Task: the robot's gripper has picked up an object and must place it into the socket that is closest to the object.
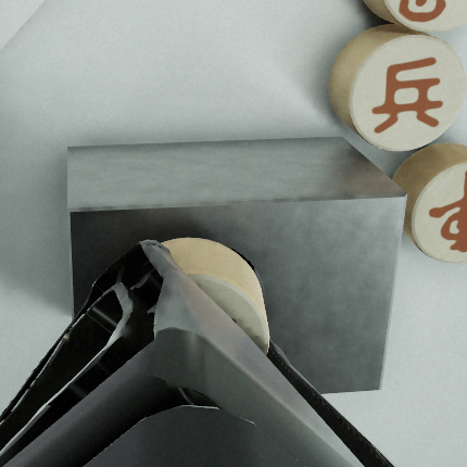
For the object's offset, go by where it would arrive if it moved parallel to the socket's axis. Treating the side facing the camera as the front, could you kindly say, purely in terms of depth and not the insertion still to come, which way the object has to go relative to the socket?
Toward the back
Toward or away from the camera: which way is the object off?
Toward the camera
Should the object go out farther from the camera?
Yes
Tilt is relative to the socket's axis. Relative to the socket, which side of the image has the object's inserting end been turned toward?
Right
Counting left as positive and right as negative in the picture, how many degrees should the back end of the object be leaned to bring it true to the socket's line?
-9.1°
